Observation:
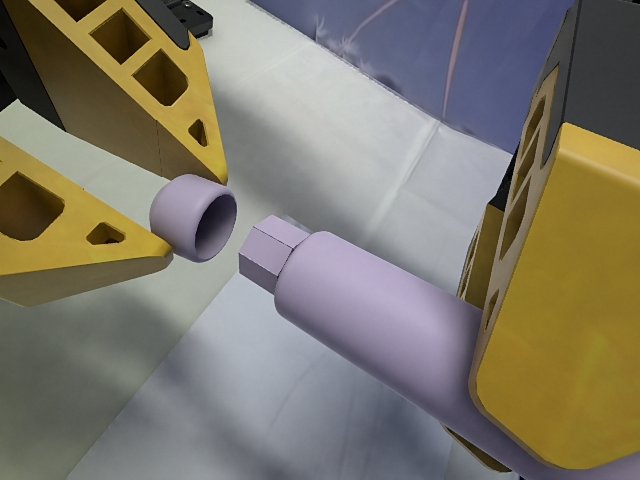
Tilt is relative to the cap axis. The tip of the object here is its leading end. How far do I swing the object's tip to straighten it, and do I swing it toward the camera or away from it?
11°, toward the camera

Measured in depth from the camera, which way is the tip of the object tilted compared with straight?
Away from the camera

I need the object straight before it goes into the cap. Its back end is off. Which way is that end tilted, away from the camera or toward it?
Toward the camera.

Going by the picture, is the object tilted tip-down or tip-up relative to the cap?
tip-up

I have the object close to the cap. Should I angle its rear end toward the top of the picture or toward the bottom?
Top

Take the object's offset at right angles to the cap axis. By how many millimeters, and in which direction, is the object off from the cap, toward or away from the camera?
4.8 mm toward the camera
